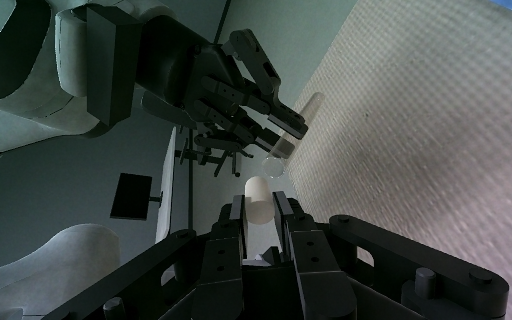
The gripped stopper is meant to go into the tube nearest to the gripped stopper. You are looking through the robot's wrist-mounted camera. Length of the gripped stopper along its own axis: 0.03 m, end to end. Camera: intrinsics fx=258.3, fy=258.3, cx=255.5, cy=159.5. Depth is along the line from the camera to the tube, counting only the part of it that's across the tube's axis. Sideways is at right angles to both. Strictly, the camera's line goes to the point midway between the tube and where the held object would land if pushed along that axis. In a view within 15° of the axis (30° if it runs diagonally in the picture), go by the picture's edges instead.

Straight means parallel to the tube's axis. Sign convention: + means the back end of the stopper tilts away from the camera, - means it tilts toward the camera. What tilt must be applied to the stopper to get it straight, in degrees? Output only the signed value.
+14.8

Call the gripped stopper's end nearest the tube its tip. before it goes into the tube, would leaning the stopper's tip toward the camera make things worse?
no

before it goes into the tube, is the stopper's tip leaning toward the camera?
no

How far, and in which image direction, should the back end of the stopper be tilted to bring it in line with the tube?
21.5° to the left

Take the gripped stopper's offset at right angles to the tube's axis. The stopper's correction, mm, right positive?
2.9 mm

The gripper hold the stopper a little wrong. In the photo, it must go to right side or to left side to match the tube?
Right side

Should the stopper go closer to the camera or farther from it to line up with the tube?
Farther
